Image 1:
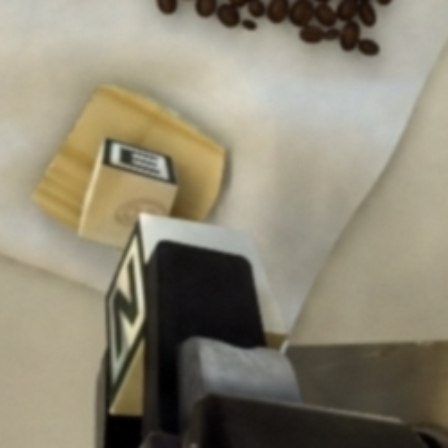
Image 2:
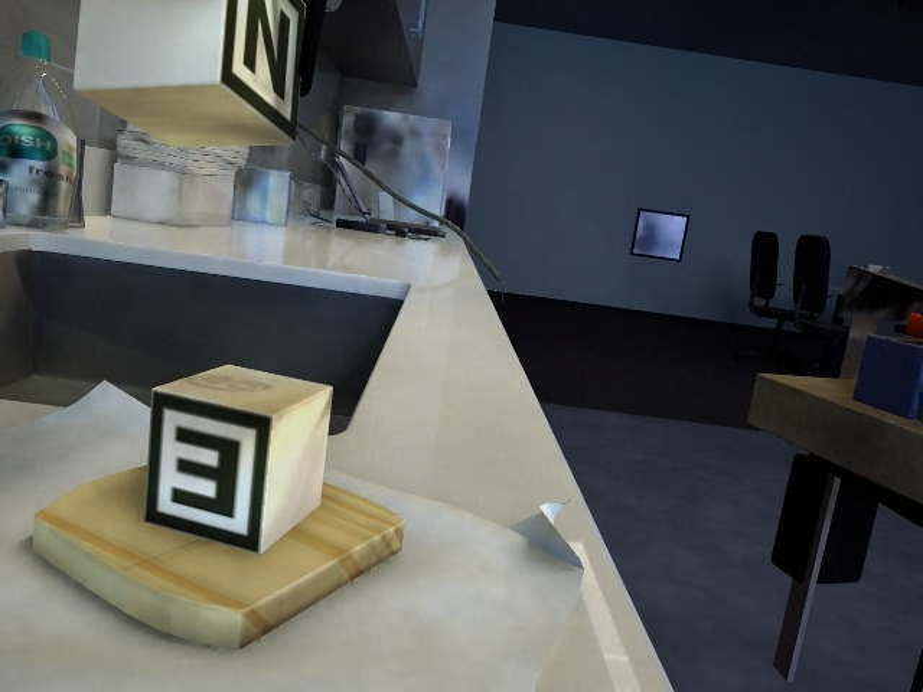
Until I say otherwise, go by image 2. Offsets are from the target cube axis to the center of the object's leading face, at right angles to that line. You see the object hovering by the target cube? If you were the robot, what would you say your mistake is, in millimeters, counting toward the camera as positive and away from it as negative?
+9 mm
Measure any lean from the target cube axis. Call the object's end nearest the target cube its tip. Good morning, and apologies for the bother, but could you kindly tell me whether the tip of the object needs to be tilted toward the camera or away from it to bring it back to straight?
Away
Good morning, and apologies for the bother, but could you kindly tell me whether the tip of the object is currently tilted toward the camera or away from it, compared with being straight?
Toward
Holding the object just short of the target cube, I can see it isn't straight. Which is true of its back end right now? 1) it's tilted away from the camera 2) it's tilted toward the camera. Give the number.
1
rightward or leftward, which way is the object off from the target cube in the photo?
leftward
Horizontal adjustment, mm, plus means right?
15 mm
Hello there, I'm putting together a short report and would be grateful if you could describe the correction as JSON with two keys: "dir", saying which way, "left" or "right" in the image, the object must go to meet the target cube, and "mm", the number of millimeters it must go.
{"dir": "right", "mm": 15}
